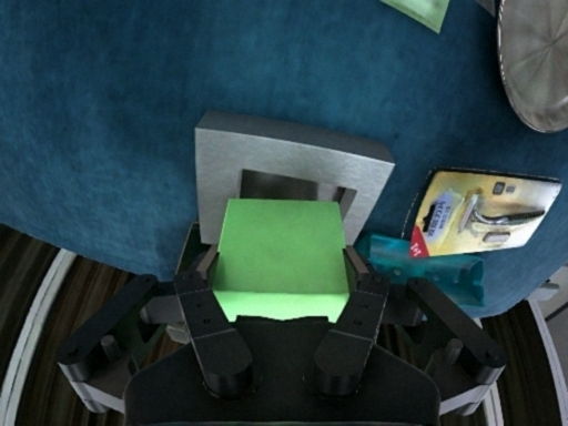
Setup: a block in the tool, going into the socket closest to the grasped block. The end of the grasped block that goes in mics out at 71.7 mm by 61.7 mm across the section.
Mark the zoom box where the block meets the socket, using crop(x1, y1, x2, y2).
crop(210, 140, 430, 360)
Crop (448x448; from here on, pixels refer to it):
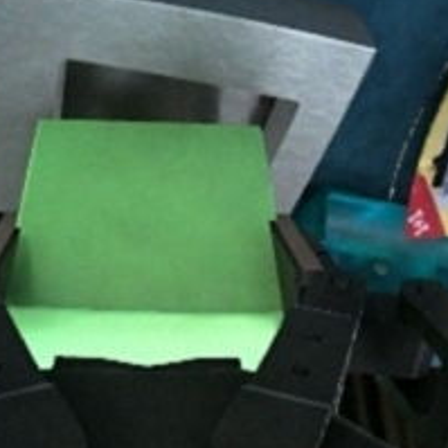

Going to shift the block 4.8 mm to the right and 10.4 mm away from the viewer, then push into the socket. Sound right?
No. That move goes the wrong way. Roll the block 9° clockwise, as seen from its back end. Move the block 4.8 mm to the right and 10.4 mm toward the viewer. Then slide it straight in.

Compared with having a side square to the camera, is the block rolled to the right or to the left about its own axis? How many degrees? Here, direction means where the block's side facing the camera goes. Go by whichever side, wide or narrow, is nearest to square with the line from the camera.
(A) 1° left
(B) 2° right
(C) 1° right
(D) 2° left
D

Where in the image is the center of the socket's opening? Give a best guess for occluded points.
(162, 155)

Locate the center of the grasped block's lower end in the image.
(147, 182)

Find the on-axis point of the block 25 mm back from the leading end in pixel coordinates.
(143, 241)

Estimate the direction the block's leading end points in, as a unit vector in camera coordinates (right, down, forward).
[0.04, -0.72, 0.70]

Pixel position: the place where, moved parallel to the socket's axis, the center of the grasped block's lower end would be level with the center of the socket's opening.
(148, 175)

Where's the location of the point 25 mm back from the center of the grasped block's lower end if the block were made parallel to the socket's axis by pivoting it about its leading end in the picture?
(143, 240)
